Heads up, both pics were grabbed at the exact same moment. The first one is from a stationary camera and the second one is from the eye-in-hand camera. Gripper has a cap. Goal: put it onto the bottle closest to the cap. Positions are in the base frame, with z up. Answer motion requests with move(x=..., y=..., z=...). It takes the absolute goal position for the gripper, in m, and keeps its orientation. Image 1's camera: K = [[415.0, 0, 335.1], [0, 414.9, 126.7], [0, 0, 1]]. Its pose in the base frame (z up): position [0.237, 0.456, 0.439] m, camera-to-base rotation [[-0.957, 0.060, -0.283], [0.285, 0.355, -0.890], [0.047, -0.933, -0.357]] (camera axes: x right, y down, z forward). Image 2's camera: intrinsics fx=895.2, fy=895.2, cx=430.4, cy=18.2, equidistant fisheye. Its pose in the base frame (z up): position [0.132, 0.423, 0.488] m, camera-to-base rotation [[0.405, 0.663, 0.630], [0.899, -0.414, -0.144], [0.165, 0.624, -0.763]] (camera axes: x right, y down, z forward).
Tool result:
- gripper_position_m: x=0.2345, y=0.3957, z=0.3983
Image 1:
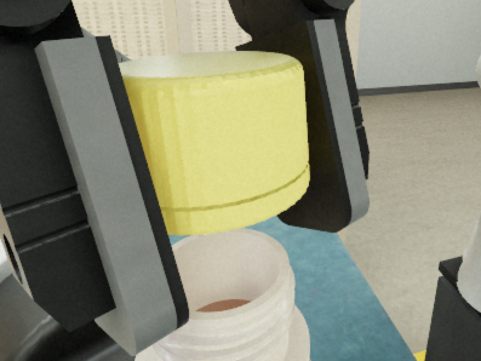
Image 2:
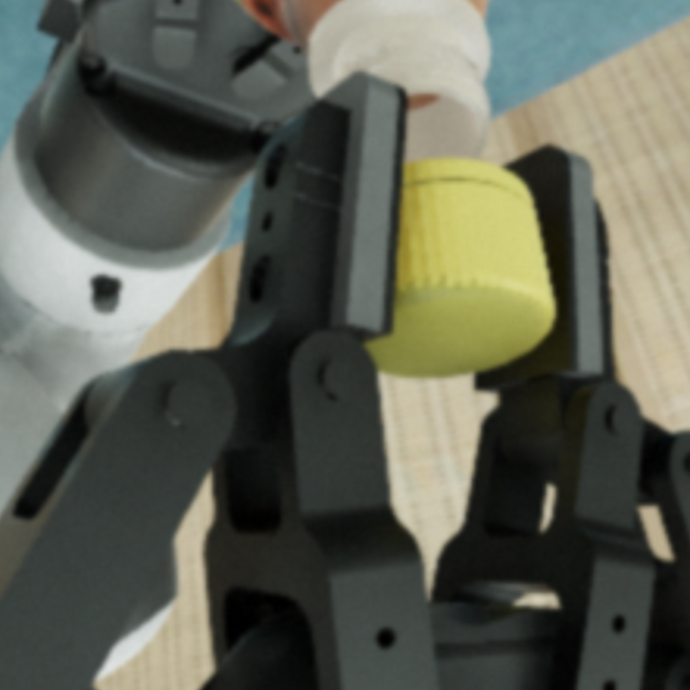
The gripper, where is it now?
x=0.2345, y=0.3957, z=0.3983

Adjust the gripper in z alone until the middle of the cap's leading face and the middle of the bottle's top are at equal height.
move(x=0.2345, y=0.3957, z=0.3819)
